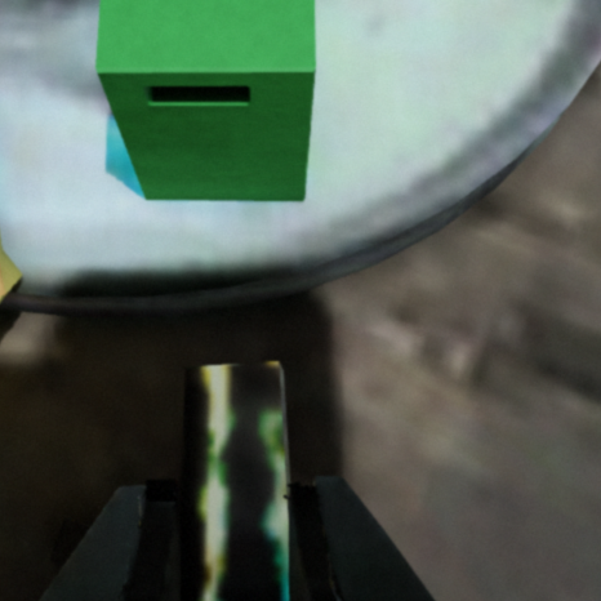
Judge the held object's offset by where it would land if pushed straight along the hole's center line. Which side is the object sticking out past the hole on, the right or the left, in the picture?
right
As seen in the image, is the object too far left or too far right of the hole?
Too far right
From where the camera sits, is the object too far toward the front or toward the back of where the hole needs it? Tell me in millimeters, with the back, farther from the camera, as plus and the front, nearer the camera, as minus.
-3 mm
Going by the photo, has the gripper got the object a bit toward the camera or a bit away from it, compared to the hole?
A bit toward the camera, 3 mm.
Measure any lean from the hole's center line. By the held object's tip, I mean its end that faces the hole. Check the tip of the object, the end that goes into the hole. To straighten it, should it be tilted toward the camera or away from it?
Toward the camera
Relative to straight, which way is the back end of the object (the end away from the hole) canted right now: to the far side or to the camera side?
Camera side
